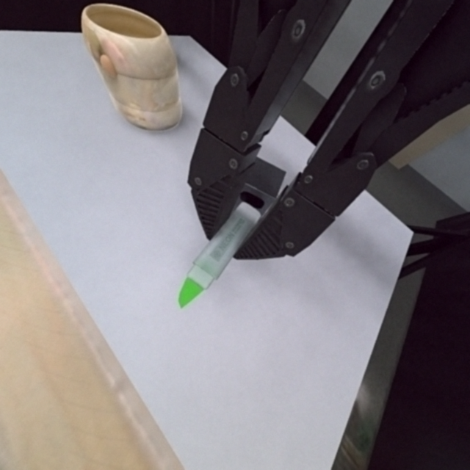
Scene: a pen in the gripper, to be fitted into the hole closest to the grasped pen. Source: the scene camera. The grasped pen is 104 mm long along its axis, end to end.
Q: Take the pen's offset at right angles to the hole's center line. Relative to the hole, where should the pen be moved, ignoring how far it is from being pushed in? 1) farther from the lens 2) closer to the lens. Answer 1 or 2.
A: 2

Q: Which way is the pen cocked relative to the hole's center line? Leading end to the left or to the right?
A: Right

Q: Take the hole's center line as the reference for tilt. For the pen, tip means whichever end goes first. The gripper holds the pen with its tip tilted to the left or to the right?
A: The tip is tilted to the right.

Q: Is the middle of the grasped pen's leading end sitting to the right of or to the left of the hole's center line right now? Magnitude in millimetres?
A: Right, 3.1 mm

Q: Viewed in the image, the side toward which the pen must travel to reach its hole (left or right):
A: Left
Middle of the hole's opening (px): (251, 200)
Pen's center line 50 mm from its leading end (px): (222, 247)
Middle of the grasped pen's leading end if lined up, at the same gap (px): (249, 205)
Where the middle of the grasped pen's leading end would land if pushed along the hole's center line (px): (253, 205)
